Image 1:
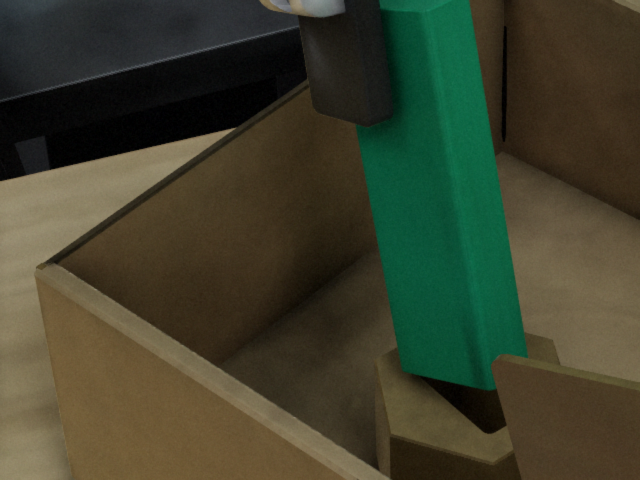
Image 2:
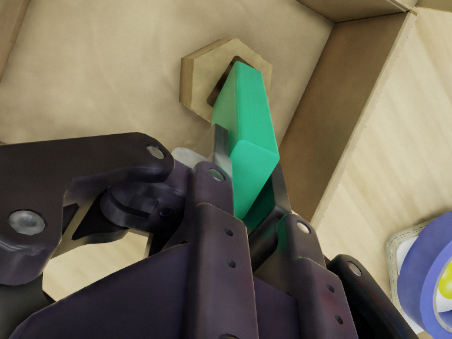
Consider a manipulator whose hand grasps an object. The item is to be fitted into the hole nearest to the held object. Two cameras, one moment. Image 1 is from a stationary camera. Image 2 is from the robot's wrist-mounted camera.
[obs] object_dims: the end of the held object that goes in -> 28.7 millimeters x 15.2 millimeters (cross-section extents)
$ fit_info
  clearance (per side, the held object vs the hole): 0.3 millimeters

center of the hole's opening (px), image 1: [473, 385]
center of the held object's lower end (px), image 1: [465, 368]
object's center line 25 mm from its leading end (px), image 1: [447, 270]
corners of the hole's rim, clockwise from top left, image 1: [407, 366], [458, 336], [540, 405], [488, 436]
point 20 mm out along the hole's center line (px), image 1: [474, 323]
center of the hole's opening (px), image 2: [232, 86]
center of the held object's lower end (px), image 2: [237, 90]
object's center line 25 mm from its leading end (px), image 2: [237, 109]
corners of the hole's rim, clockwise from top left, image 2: [235, 53], [259, 71], [228, 118], [204, 102]
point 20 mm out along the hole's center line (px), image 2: [244, 89]
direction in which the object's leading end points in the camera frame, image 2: [0.01, -0.50, 0.87]
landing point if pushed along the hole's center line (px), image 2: [233, 90]
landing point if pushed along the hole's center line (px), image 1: [464, 386]
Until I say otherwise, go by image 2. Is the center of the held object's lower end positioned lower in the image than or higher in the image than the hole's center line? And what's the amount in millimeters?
1.6 mm lower
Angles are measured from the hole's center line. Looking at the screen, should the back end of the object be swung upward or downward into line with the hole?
upward
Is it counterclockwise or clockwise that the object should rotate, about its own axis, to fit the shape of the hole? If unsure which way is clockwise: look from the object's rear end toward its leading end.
clockwise
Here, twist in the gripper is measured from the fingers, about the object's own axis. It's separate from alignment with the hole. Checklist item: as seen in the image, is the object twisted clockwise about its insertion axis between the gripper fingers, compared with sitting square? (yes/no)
No
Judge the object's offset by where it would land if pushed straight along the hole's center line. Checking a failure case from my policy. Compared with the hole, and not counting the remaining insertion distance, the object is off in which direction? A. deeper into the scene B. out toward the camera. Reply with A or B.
A
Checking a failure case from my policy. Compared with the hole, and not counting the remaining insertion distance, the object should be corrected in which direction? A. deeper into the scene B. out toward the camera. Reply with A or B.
B
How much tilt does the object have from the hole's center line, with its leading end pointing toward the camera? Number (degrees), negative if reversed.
-13
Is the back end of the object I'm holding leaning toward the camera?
Yes.
